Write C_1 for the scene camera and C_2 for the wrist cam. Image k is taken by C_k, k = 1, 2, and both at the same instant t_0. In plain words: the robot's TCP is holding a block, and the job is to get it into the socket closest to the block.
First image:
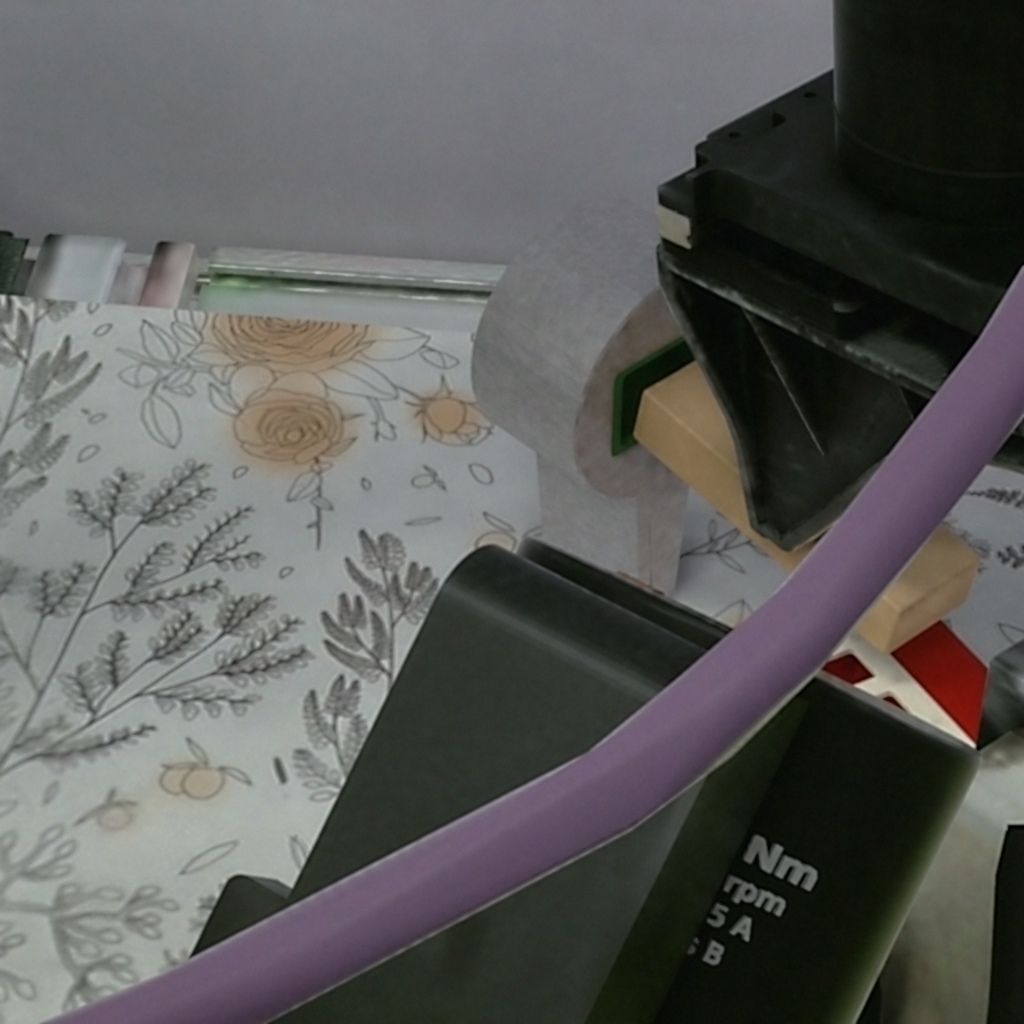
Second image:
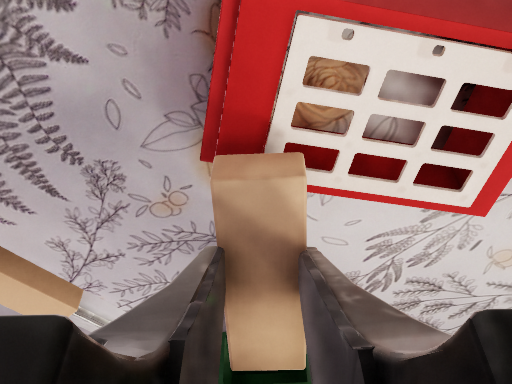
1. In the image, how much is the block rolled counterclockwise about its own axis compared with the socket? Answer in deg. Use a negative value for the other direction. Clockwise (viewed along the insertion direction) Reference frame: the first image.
-1
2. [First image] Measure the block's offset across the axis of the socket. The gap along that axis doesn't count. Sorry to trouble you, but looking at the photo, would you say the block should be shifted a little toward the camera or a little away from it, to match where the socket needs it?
away
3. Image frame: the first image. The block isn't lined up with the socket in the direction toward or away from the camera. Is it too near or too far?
Too near
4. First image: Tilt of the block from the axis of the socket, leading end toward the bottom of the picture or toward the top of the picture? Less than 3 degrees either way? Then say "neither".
Up
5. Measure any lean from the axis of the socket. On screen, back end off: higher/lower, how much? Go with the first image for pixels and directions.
Lower, 7°
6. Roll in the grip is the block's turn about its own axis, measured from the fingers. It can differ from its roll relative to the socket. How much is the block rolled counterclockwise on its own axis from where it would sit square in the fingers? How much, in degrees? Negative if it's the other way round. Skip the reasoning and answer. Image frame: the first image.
-1
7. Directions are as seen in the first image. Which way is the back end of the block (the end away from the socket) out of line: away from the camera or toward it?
Away from the camera
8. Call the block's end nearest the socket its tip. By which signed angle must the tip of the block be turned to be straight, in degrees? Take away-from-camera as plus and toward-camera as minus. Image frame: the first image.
+6°
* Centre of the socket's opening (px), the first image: (671, 382)
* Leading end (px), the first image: (678, 388)
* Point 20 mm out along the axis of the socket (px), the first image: (739, 426)
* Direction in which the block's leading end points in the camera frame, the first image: [-0.67, -0.60, 0.44]
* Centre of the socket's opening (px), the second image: (266, 357)
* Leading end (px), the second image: (268, 354)
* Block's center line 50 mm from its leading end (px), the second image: (262, 239)
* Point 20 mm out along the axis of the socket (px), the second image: (263, 324)
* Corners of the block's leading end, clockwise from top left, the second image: (232, 339), (303, 337), (306, 370), (230, 372)
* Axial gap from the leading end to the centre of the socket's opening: 2.8 mm
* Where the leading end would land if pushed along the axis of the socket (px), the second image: (268, 358)
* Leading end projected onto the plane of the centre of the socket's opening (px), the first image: (669, 382)
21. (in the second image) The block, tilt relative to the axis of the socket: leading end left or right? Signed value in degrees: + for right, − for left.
-1
